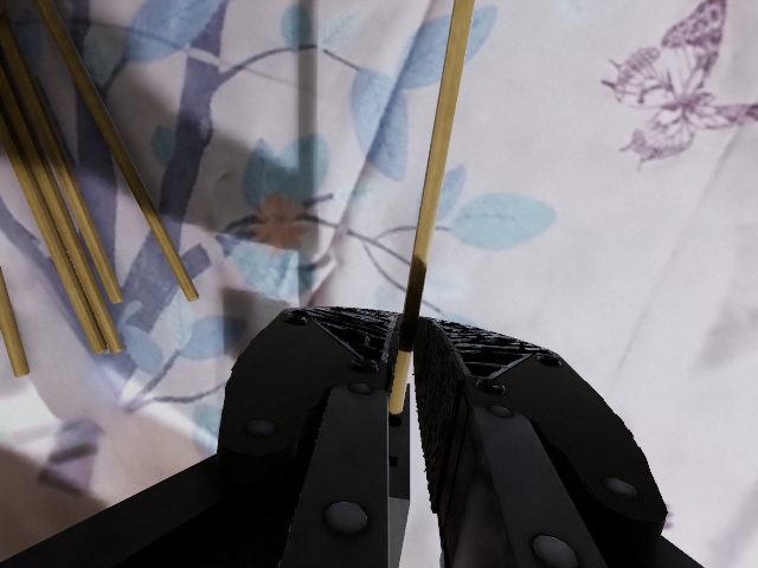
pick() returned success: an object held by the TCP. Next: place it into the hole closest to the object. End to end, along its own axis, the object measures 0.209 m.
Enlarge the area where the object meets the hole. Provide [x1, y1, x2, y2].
[330, 340, 450, 460]
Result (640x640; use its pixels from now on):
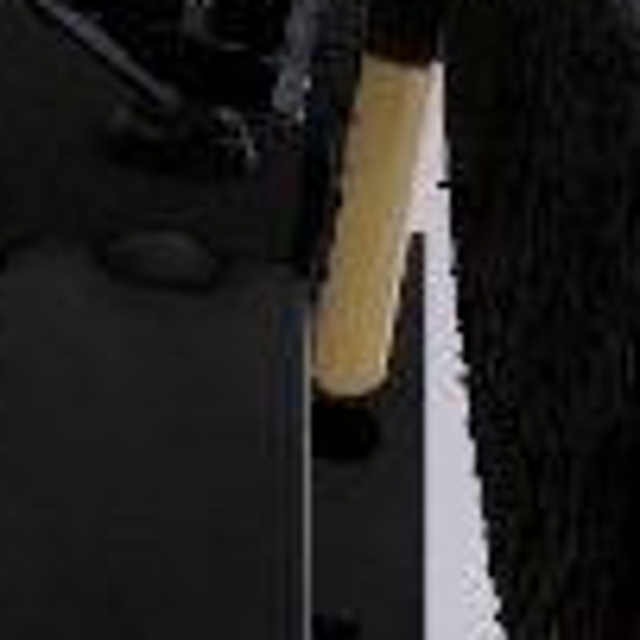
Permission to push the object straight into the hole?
Not yet. Swing the object's rear end 5.6° nearer to the camera, pivoting on its leading end. Shift the object 3.3 mm nearer to the camera. Then push it straight in.
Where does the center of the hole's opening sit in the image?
(333, 430)
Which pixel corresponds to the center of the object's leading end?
(341, 379)
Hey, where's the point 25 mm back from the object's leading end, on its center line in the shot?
(402, 23)
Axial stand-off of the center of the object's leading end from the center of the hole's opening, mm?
1.6 mm
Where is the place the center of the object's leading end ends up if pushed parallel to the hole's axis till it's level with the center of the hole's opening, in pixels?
(338, 400)
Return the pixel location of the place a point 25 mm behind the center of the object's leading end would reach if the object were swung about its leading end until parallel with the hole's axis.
(393, 37)
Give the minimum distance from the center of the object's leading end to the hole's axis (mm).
3.3 mm
